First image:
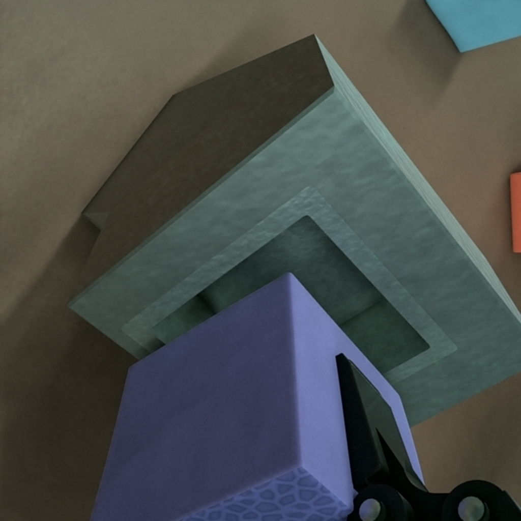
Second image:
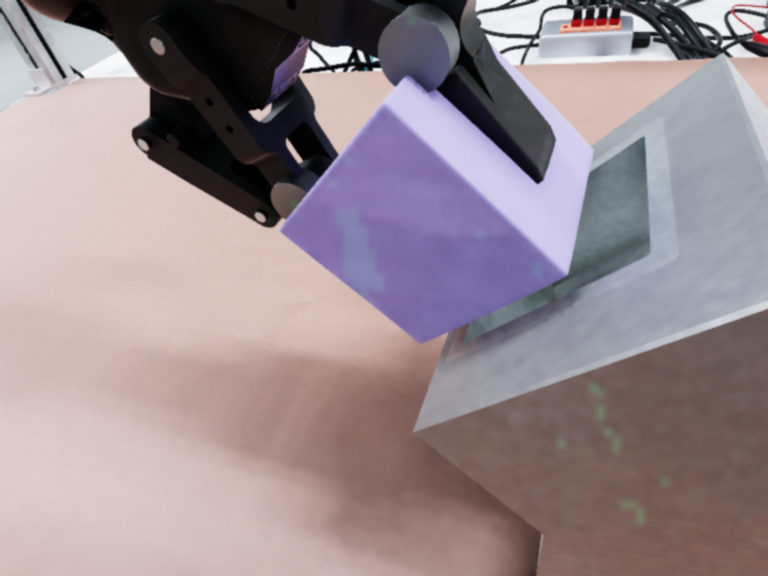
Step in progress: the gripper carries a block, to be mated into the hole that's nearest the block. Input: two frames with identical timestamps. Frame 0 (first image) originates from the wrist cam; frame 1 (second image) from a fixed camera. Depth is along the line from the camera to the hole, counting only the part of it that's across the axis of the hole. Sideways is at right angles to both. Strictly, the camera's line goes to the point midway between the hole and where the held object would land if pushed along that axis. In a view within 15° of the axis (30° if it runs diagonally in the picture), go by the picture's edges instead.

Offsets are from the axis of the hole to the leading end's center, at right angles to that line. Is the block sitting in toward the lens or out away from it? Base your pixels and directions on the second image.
out
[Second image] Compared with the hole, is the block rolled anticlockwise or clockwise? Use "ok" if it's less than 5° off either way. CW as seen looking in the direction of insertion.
ok
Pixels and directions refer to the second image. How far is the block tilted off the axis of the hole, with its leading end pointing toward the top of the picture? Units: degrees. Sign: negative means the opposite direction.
1.0
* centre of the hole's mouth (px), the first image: [291, 338]
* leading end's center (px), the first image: [266, 381]
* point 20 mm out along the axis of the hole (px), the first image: [294, 386]
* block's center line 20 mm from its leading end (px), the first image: [267, 434]
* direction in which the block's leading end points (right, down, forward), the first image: [0.00, -0.56, 0.83]
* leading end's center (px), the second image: [505, 251]
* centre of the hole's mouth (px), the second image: [553, 240]
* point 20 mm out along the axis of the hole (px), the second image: [511, 197]
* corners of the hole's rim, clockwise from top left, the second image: [498, 233], [645, 134], [650, 254], [462, 346]
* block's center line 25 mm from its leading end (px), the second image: [450, 200]
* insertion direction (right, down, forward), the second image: [0.74, 0.64, 0.23]
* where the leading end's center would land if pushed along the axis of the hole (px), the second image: [520, 265]
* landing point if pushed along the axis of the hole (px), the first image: [266, 364]
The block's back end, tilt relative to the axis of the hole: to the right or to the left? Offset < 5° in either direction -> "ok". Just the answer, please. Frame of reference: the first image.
ok
